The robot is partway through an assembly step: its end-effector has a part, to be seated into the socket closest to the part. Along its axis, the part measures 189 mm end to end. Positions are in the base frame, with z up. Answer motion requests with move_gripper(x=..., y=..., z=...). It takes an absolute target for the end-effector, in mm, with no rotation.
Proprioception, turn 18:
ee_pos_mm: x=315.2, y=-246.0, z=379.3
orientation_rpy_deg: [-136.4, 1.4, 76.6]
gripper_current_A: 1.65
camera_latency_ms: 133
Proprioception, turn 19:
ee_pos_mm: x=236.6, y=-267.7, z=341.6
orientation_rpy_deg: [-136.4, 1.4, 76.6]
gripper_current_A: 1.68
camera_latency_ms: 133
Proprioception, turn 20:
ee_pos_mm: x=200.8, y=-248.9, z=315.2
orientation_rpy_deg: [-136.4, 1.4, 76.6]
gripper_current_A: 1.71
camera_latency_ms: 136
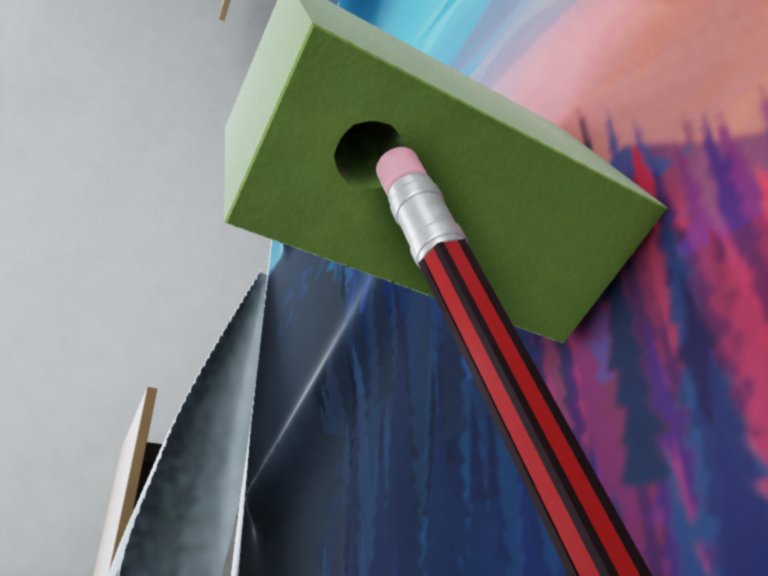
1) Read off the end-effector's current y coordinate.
-248.9 mm
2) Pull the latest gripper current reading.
1.71 A
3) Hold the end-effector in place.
move_gripper(x=200.8, y=-248.9, z=315.2)
